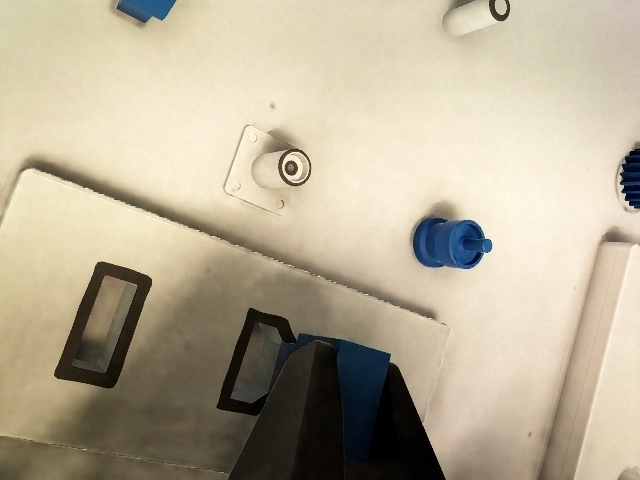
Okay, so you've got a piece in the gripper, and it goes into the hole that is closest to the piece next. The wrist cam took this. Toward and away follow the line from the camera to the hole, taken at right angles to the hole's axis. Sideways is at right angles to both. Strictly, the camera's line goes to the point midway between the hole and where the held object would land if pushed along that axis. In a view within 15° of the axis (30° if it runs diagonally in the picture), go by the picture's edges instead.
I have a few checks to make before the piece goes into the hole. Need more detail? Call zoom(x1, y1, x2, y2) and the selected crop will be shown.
zoom(190, 270, 380, 460)
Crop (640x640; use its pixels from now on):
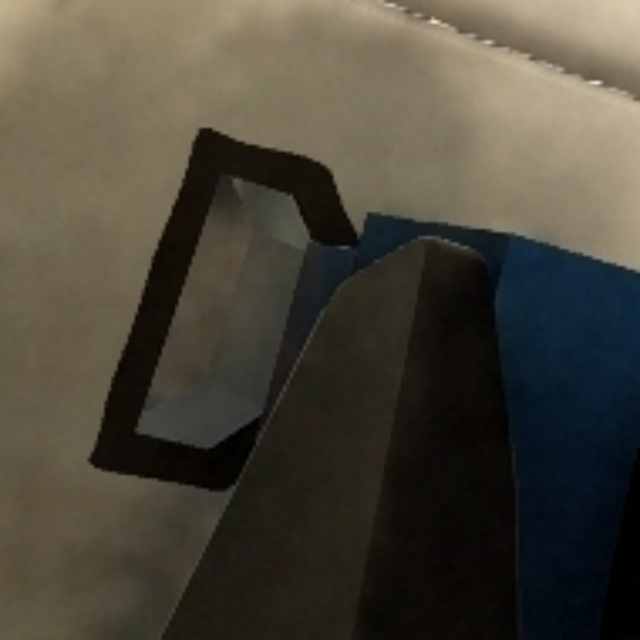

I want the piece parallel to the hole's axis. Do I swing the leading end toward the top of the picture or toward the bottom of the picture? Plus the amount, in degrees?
Up, 4.9°

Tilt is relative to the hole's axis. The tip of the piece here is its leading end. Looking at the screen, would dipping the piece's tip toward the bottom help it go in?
No

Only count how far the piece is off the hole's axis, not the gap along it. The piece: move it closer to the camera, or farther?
Closer

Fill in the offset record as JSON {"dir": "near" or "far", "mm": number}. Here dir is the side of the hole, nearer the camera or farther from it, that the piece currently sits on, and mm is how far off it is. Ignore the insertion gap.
{"dir": "far", "mm": 2.9}

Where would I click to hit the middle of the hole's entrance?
[239, 319]

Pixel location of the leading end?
[326, 375]

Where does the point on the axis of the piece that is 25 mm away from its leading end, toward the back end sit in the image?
[535, 437]

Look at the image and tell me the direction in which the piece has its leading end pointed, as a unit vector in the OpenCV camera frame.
[-0.51, 0.06, 0.86]

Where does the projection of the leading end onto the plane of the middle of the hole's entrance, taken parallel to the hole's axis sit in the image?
[267, 345]

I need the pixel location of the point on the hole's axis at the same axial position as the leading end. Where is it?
[297, 348]
